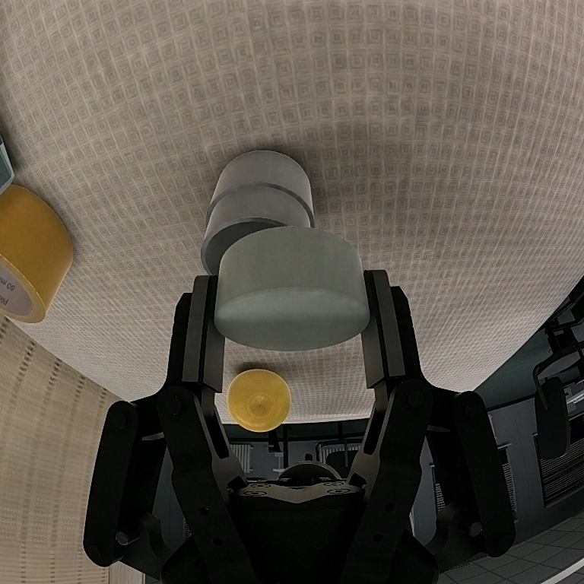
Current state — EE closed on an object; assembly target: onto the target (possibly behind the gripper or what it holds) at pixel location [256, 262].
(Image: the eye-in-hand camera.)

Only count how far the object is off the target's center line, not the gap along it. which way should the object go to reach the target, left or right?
left

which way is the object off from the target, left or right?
right

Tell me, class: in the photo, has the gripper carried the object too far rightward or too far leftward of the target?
It has carried it too far rightward.

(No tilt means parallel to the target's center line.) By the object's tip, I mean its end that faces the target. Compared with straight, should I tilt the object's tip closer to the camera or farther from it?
Farther from the camera.

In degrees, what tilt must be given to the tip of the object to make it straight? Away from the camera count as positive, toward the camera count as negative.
+9°

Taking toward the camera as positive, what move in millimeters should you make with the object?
-4.3 mm
